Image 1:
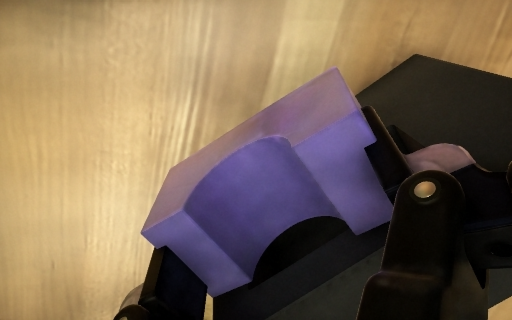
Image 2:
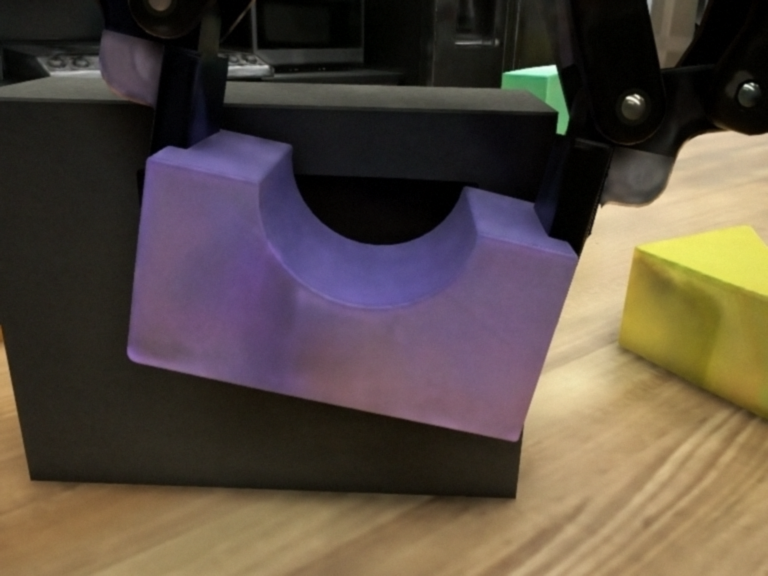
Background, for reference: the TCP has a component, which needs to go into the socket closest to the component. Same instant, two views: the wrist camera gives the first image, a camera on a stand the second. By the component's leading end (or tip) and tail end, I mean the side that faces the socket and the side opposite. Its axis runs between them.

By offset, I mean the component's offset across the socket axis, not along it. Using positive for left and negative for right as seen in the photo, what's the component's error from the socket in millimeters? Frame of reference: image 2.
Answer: -10 mm
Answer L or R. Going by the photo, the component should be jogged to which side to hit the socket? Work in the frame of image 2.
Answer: L
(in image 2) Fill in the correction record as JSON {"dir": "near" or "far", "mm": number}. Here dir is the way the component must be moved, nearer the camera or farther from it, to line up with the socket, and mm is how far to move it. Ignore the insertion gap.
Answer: {"dir": "far", "mm": 7}
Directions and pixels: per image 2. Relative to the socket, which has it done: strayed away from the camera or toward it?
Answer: toward
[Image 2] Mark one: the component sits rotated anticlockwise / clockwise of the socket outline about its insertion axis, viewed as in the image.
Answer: clockwise
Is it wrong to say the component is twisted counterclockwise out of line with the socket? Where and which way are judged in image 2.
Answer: Yes
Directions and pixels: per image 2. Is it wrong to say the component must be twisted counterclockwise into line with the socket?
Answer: No
